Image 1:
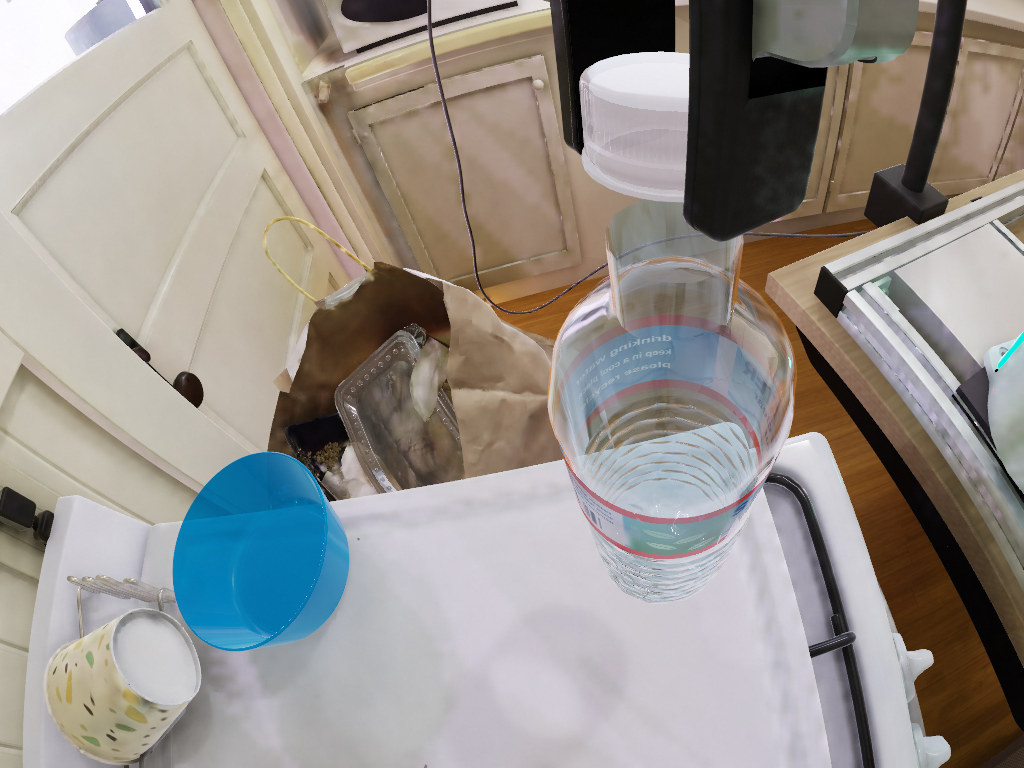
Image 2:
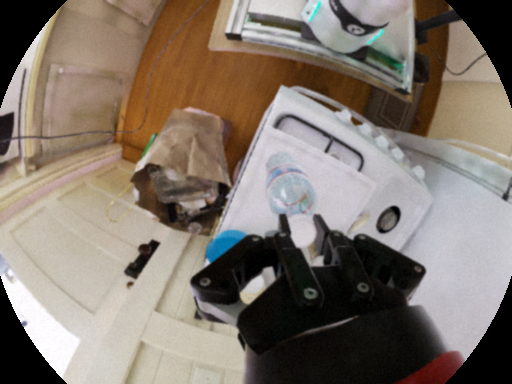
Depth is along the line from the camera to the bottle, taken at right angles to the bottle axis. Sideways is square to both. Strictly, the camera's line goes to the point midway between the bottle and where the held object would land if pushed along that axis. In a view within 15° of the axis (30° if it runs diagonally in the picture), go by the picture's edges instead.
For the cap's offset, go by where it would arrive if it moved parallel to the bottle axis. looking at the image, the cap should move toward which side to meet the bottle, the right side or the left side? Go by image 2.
the right side
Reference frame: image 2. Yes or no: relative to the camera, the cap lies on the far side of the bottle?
No
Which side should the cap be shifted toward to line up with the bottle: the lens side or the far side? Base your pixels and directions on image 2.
the far side
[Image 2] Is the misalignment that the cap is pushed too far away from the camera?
No
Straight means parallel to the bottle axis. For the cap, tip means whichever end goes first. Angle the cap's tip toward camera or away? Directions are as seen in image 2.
toward
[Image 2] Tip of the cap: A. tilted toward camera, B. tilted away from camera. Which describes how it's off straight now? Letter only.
B
